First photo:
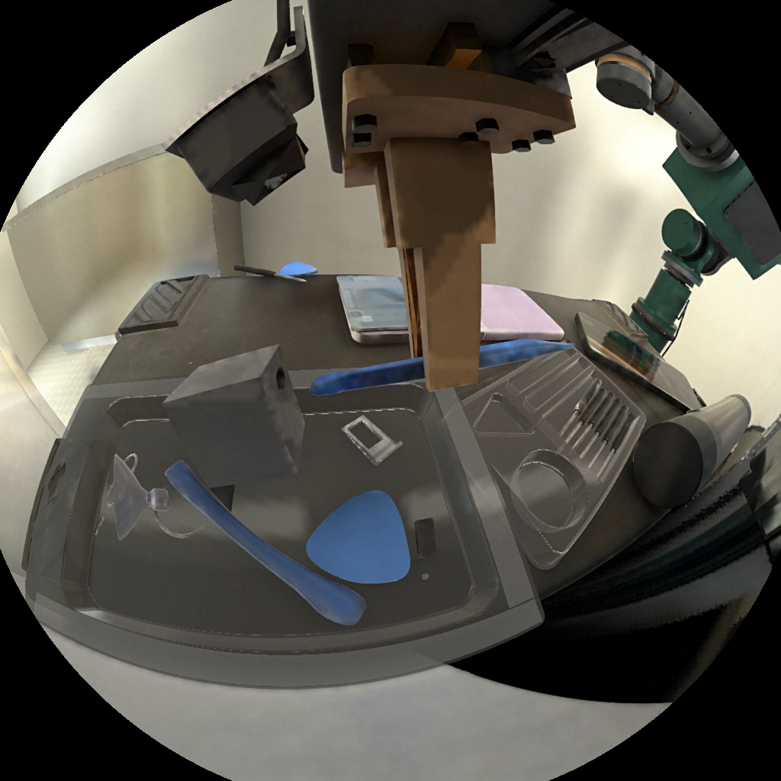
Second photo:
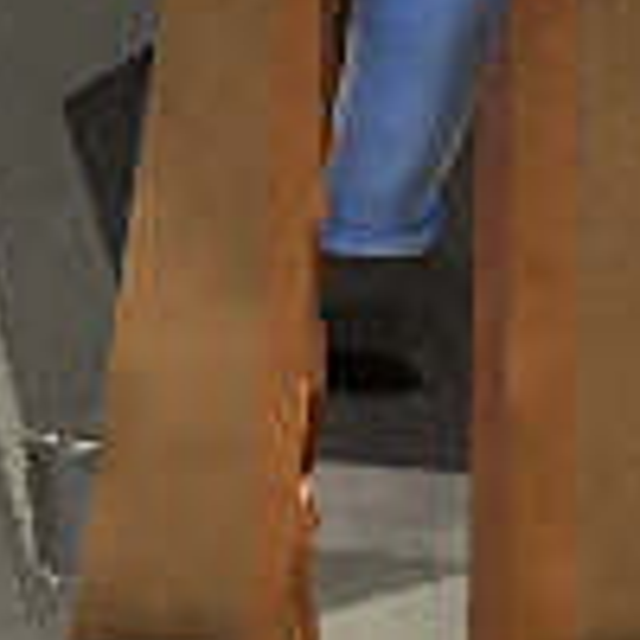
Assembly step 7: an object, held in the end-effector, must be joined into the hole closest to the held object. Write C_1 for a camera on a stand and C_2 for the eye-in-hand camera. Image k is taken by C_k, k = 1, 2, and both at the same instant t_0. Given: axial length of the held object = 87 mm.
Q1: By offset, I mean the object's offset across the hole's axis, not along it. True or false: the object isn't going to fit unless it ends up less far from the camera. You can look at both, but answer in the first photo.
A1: True

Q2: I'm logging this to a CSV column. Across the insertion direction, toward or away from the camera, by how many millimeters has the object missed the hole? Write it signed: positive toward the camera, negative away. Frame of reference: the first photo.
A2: -2.6

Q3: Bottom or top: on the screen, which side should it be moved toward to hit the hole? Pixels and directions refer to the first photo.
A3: top

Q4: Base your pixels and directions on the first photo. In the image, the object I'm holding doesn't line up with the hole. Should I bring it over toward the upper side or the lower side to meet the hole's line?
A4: upper

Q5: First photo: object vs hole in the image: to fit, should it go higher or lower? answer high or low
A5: high
